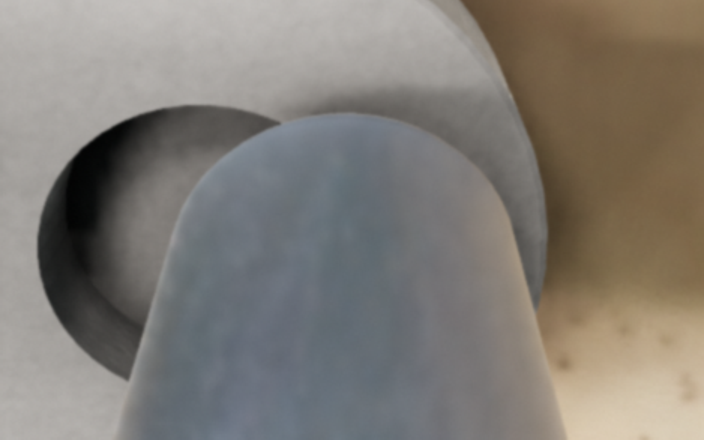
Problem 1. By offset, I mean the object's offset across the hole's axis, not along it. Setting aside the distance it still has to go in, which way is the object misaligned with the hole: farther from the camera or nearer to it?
Nearer
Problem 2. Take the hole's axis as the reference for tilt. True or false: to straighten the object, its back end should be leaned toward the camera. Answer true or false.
true
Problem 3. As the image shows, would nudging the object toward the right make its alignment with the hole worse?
Yes
